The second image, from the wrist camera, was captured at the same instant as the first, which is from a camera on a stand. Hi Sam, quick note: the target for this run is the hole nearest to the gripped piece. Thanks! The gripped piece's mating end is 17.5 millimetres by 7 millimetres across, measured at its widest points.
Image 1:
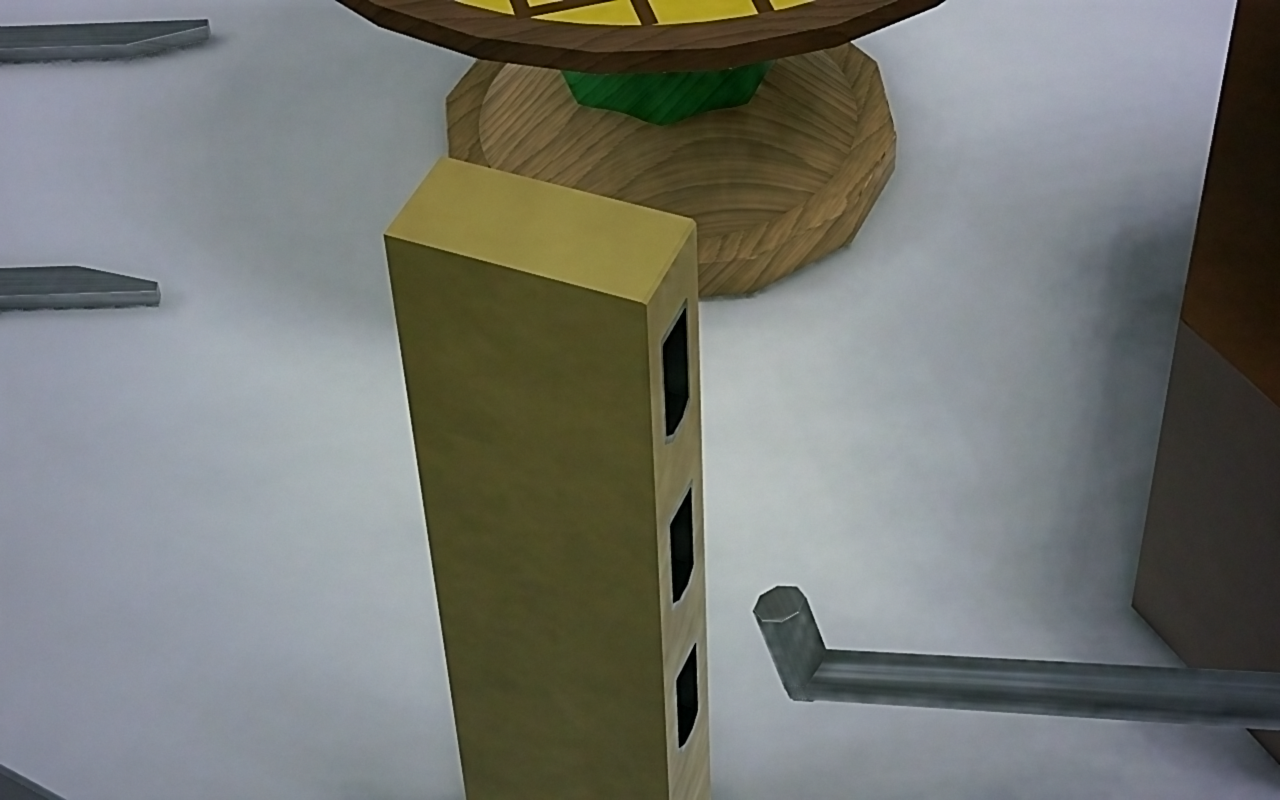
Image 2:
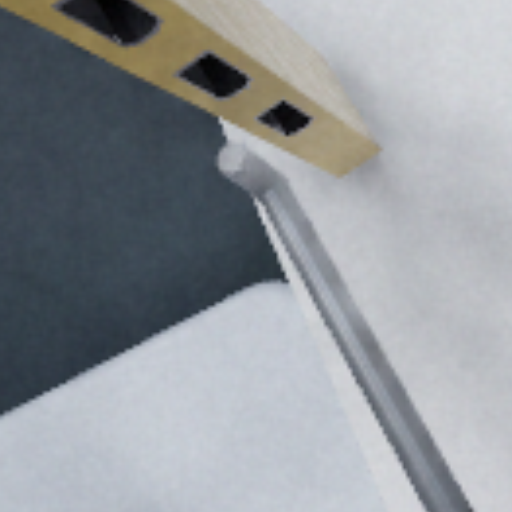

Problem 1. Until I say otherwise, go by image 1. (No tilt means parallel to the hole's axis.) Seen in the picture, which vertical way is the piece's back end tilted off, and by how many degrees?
Up, 13°

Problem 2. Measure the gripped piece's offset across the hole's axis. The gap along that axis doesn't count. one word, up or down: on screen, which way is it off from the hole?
down

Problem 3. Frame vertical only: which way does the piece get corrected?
Toward the top

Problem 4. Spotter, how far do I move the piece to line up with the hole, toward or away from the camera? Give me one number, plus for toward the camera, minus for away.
+2 mm

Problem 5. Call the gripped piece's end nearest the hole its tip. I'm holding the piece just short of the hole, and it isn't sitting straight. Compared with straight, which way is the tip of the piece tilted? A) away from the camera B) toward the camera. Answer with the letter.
A

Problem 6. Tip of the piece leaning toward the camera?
No

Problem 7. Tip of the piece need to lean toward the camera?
Yes
